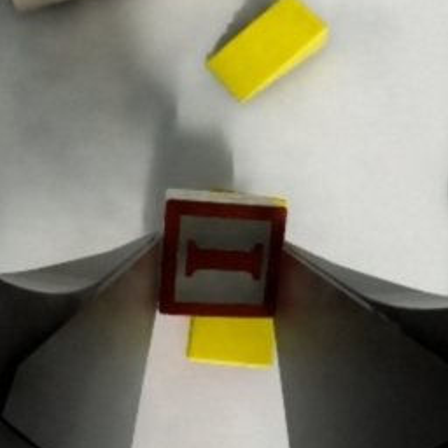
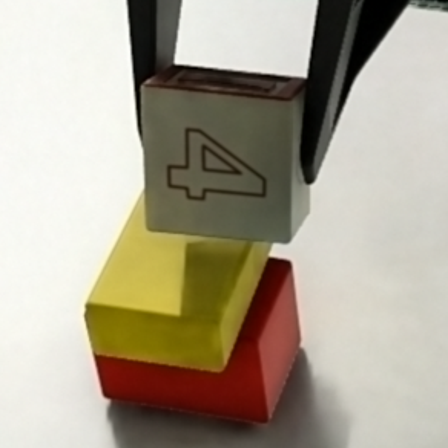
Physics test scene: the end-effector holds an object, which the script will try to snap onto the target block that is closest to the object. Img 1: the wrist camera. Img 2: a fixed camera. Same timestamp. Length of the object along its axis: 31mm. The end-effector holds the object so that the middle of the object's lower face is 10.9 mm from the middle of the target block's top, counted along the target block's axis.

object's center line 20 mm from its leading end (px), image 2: (230, 130)
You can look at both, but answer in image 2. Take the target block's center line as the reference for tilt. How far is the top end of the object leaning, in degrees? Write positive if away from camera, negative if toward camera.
+22.3°
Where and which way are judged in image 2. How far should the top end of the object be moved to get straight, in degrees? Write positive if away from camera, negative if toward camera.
-22.3°
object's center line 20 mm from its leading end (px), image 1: (217, 254)
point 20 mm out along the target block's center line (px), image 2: (181, 154)
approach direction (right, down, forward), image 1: [-0.18, 0.38, 0.91]
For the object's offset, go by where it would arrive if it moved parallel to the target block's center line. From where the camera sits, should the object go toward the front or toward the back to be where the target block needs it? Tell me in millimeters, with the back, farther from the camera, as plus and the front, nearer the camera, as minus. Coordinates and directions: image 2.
+12.8 mm
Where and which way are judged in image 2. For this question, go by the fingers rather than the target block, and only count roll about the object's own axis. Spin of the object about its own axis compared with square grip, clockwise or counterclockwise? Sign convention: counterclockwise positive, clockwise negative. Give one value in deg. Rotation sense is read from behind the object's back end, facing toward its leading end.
-0.9
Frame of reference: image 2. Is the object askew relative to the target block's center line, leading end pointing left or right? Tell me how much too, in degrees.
left, 4.6°
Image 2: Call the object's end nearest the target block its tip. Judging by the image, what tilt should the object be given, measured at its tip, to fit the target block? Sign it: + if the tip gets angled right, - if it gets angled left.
4.6°
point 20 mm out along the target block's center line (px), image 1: (252, 270)
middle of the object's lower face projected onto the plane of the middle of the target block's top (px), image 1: (206, 244)
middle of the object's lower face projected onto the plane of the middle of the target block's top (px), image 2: (234, 263)
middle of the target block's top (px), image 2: (189, 229)
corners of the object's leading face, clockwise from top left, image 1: (166, 187), (262, 195), (253, 285), (159, 280)
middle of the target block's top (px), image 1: (240, 277)
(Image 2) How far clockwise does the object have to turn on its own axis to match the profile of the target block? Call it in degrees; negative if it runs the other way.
4.8
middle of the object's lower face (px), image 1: (210, 238)
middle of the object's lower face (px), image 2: (230, 223)
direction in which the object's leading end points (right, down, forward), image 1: [-0.16, 0.00, 0.99]
